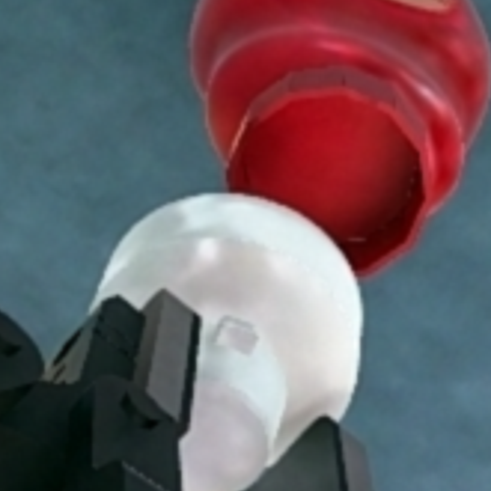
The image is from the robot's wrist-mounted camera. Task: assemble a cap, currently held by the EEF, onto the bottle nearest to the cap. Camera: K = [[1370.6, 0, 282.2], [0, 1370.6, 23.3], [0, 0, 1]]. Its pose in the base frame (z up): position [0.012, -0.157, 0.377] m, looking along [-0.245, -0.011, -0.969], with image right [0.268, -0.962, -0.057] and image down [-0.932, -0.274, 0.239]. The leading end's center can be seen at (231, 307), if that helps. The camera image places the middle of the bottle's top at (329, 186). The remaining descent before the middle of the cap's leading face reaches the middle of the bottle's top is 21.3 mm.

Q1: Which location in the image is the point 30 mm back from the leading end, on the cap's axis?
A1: (203, 424)
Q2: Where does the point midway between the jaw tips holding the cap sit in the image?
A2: (216, 434)
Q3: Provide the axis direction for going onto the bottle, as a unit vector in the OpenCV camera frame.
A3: [0.06, -0.24, 0.97]
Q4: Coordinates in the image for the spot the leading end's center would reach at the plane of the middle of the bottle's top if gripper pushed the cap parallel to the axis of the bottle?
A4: (243, 254)
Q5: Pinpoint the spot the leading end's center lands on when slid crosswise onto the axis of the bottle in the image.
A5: (326, 233)
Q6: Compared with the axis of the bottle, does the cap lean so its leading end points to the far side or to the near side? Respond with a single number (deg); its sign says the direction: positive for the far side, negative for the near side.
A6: -8
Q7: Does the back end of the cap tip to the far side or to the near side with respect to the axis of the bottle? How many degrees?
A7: Far side, 8°
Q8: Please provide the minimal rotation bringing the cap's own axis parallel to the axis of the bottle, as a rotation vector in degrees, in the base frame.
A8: [0, 8, 0]
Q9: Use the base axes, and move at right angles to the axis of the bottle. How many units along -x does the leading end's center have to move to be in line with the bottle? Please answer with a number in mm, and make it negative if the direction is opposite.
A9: -17
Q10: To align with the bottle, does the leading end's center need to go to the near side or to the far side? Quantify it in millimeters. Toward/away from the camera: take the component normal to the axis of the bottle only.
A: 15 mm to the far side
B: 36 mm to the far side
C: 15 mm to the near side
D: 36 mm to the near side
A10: C
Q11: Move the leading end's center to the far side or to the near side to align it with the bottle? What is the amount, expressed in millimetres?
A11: Near side, 15 mm
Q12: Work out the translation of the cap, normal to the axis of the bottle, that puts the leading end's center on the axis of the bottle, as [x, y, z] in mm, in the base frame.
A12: [16.6, -11.1, 0.0]
